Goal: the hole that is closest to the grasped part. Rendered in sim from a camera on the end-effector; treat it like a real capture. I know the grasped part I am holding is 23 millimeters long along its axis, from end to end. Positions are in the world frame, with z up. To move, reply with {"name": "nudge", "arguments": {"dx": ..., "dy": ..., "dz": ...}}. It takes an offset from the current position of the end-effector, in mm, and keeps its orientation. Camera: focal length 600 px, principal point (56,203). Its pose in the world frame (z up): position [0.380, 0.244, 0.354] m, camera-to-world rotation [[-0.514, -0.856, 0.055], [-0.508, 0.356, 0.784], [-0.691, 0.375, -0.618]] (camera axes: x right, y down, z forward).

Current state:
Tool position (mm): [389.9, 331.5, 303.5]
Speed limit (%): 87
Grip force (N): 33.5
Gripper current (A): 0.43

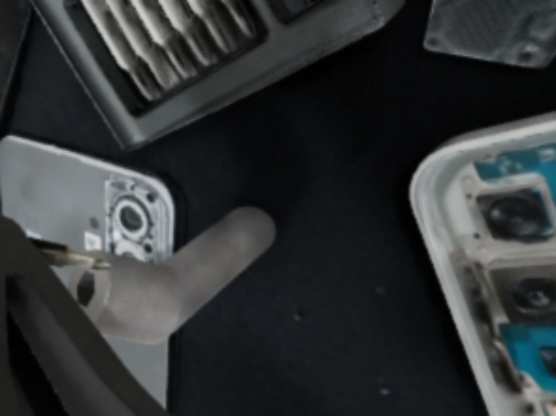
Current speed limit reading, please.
87%
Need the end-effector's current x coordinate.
389.9
